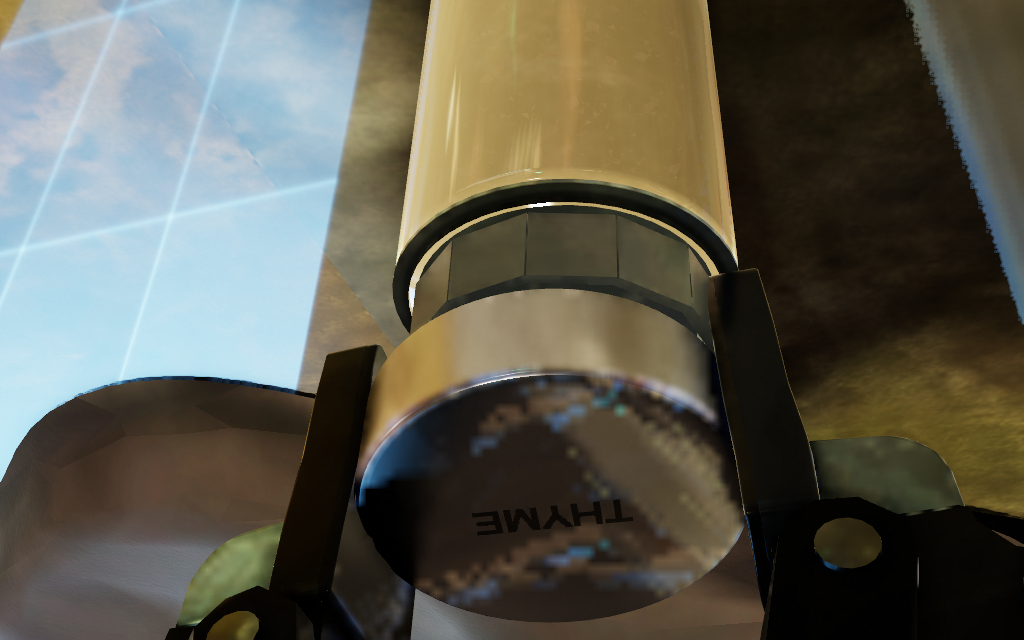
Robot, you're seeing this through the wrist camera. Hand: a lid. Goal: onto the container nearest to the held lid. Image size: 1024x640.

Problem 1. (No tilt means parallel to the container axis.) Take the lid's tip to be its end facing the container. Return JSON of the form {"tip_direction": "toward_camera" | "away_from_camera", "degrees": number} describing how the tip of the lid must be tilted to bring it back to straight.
{"tip_direction": "toward_camera", "degrees": 13}

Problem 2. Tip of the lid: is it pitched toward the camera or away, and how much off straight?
Away, 13°

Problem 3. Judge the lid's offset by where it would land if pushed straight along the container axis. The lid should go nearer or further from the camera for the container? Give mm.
Nearer, 3 mm.

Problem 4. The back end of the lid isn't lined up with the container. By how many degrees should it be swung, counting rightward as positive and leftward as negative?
-2°

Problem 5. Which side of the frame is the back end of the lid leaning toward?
Right

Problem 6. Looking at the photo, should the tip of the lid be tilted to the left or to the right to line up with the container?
To the right.

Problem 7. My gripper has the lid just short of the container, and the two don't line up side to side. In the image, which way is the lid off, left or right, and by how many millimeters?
Left, 2 mm

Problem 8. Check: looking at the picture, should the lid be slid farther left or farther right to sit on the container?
Farther right
